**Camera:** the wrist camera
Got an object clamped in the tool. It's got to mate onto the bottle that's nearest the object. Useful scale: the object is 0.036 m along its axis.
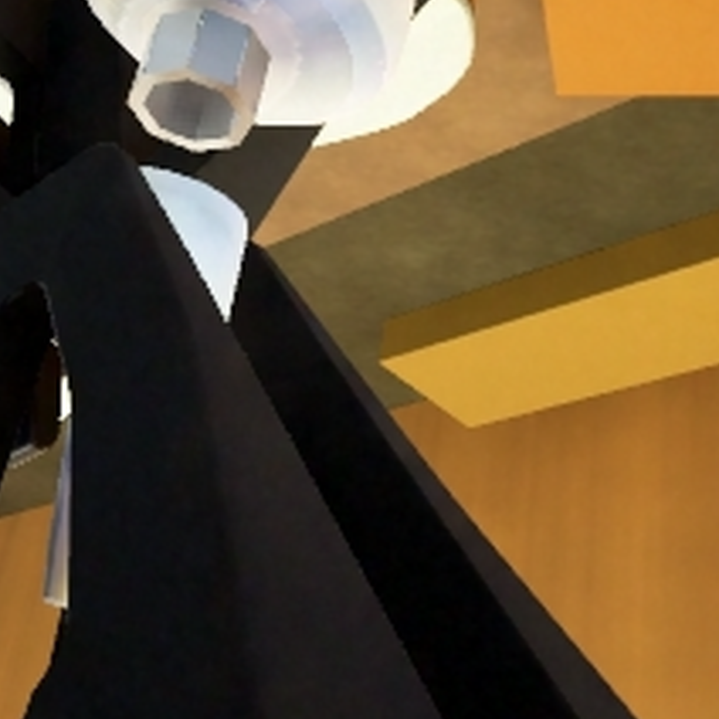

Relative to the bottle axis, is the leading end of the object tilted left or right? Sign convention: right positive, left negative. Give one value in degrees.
-2
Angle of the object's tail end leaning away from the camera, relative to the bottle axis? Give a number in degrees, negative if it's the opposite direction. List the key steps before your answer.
If it were straight, the object would be seen about 57° from end-on
It's seen about 63° from end-on
Its tail end leans 63 - 57 = 6° away from the camera, so its leading end points toward the camera
=> 6
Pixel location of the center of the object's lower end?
(159, 212)
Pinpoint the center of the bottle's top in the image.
(190, 111)
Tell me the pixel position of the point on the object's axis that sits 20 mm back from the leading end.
(105, 419)
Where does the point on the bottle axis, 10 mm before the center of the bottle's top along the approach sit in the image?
(165, 195)
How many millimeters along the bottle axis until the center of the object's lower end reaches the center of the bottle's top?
11.6 mm
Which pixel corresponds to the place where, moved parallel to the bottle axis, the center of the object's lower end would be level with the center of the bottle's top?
(188, 114)
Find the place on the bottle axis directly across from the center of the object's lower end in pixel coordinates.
(161, 209)
